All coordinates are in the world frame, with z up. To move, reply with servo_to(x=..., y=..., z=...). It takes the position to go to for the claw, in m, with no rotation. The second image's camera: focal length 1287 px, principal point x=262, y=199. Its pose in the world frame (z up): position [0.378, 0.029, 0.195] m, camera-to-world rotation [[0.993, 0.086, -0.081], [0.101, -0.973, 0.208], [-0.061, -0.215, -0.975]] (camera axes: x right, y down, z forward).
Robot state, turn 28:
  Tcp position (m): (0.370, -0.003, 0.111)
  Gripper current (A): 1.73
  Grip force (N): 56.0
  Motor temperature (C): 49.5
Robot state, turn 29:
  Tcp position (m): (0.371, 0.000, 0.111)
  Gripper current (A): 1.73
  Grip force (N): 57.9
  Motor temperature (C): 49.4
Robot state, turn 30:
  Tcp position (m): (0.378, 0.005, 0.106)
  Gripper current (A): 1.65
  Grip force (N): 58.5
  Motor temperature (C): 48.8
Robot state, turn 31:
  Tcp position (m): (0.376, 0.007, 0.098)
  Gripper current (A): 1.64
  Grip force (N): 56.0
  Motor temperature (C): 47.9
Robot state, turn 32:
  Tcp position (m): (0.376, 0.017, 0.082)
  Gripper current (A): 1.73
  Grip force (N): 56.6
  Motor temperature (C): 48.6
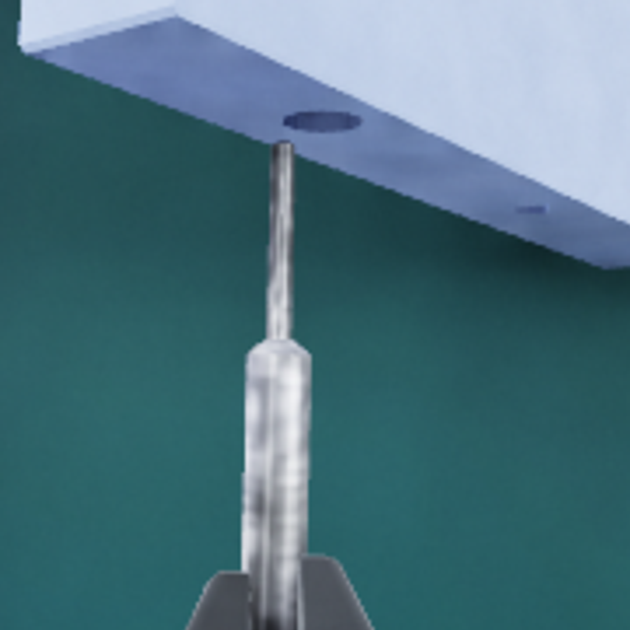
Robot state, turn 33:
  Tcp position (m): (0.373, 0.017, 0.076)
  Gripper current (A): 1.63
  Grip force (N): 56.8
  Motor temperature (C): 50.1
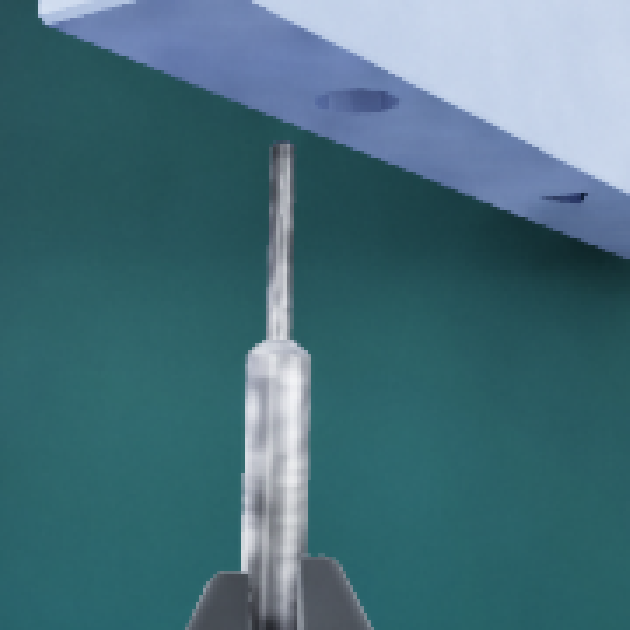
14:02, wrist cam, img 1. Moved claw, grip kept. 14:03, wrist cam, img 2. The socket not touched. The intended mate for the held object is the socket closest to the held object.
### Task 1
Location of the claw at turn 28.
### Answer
(0.370, -0.003, 0.111)
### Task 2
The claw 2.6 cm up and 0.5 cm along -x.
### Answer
servo_to(x=0.368, y=0.017, z=0.102)
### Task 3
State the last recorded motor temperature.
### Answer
50.1 C
